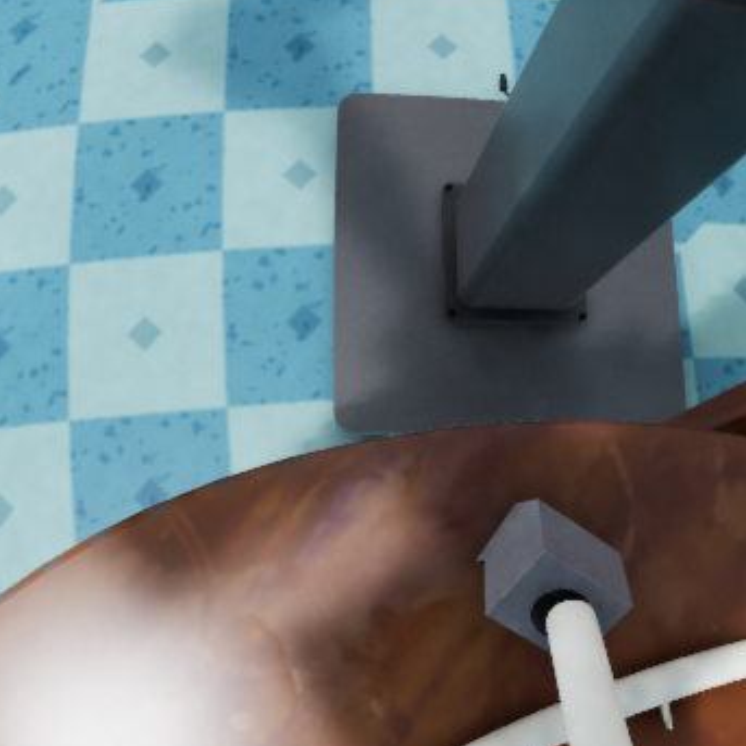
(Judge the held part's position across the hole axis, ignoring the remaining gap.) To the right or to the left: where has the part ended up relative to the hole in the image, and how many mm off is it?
To the right, 3 mm

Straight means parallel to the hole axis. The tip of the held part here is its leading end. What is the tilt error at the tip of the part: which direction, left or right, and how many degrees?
Left, 3°

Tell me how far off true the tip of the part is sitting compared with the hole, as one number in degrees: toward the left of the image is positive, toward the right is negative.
3°

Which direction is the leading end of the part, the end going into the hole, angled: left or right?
left
